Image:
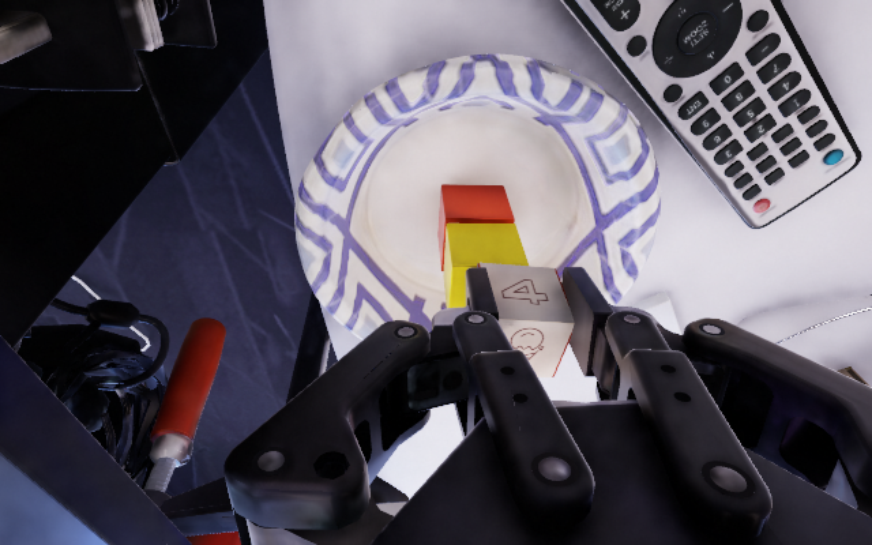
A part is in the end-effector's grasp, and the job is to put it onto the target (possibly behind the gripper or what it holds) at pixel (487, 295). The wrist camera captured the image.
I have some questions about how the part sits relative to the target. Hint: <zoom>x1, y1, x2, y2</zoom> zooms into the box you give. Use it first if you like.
<zoom>400, 170, 630, 400</zoom>
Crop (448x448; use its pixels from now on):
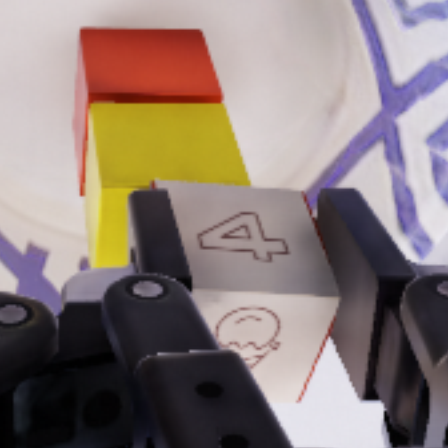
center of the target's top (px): (170, 243)
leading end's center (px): (211, 239)
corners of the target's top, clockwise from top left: (100, 187), (253, 185), (232, 294), (93, 296)
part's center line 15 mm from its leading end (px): (224, 293)
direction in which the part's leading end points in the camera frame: [-0.04, -0.63, 0.78]
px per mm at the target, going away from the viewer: 3.7
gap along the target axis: 1.9 mm
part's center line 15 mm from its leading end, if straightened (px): (225, 293)
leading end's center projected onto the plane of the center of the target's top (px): (209, 232)
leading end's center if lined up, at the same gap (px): (171, 250)
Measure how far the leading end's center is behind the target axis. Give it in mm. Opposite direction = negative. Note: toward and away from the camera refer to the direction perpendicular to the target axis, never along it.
-0.6
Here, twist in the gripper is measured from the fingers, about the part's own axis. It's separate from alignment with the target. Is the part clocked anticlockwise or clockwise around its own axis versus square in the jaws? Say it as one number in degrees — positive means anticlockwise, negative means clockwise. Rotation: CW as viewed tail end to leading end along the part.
-7
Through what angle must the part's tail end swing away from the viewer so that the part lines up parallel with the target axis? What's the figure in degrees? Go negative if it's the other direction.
1
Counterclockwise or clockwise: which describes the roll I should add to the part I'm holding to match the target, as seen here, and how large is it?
Counterclockwise, 5°.
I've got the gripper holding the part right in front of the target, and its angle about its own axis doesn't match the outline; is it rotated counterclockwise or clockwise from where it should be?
It's rotated 5° clockwise from where it should be.
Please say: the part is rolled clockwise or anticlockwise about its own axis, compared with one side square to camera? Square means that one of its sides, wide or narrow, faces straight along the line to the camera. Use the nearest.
clockwise
